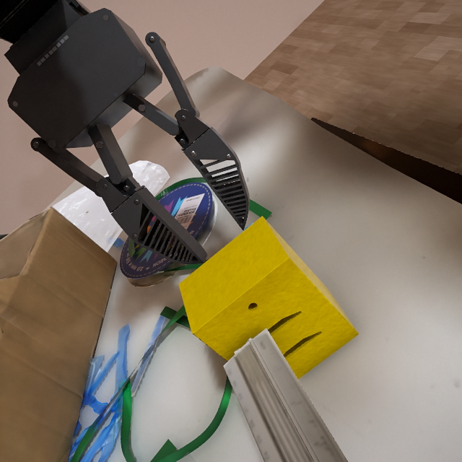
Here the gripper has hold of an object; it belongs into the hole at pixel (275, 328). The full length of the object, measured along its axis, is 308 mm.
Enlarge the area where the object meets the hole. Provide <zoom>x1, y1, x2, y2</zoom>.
<zoom>80, 232, 310, 462</zoom>
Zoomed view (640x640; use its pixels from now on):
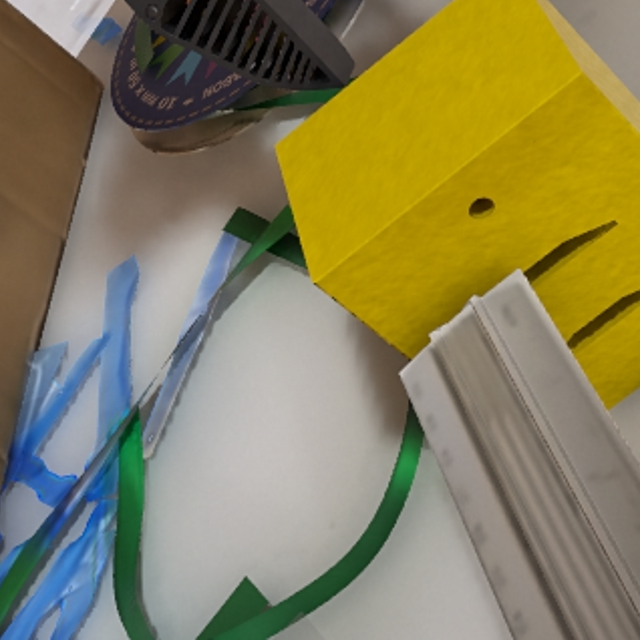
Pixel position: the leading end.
(456, 319)
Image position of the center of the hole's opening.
(545, 267)
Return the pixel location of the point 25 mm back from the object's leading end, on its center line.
(498, 400)
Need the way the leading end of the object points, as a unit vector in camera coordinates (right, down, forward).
[-0.28, -0.39, 0.88]
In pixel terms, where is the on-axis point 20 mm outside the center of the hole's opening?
(579, 335)
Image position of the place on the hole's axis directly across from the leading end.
(554, 285)
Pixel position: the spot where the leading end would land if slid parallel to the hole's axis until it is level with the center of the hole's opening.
(449, 300)
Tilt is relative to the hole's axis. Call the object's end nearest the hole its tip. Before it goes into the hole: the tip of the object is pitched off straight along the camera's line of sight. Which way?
Away from the lens
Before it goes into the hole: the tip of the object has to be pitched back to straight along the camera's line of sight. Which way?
Toward the lens
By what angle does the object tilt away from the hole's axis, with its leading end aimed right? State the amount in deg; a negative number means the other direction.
-4
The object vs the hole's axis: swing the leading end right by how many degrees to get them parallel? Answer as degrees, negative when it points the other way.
4
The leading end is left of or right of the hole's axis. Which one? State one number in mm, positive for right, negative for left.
-20
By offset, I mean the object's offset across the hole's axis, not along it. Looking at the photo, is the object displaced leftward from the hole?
Yes
